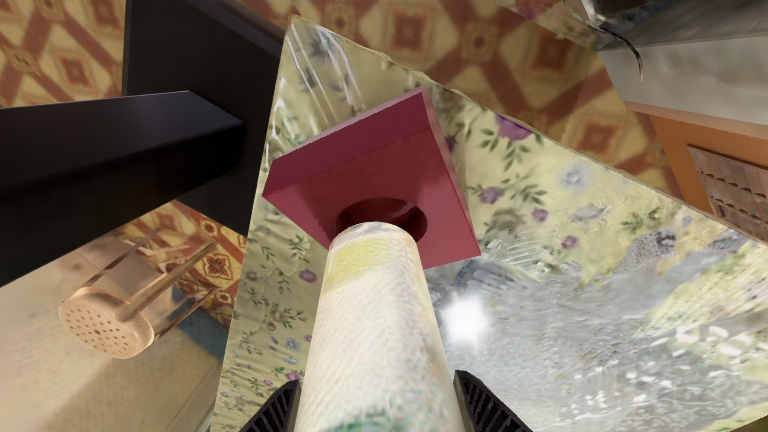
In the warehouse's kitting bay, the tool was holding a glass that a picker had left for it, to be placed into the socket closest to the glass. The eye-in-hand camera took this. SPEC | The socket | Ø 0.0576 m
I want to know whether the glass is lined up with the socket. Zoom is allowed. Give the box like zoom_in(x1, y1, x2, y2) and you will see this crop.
zoom_in(170, 92, 510, 432)
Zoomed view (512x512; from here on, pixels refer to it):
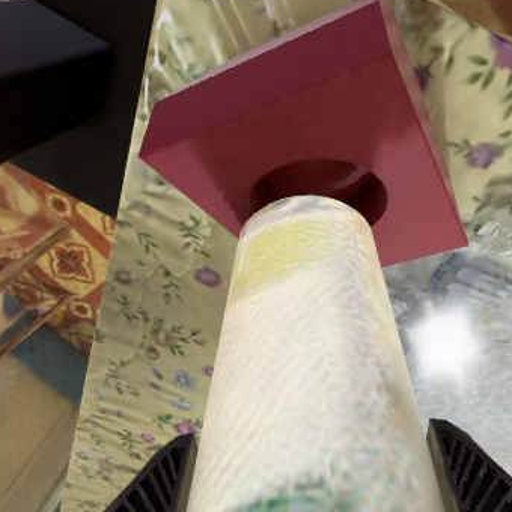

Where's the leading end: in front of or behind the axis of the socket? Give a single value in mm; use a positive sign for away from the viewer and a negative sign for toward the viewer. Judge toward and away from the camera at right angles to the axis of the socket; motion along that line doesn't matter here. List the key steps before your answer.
Leading end at [306, 240], socket at [318, 206]
Gap along the axis ≈ 9.2 mm
Pushed straight in, it lands at [305, 222]
Its miss has a component of 15.8 px away from the viewer
Scale that way ≈ 1.36 px/mm
Offset = 15.8 / 1.36 = 11.6 mm
Final answer: 11.6

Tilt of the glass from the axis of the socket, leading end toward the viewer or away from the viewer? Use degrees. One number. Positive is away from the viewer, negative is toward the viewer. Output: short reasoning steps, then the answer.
If it were straight, the glass would be seen about 58° from end-on
It's seen about 48° from end-on
Its rear end leans 58 - 48 = 10° toward the viewer, so its leading end points away from the viewer
Final answer: 10

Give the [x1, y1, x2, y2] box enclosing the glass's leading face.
[242, 193, 369, 279]

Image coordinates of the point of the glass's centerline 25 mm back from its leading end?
[307, 290]

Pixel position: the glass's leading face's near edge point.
[303, 193]

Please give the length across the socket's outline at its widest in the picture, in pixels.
140

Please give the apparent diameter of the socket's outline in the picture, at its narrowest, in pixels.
84

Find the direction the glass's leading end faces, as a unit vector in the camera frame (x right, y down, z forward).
[-0.05, -0.65, 0.76]

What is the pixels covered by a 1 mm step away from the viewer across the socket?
1.4

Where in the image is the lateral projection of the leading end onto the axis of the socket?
[318, 224]
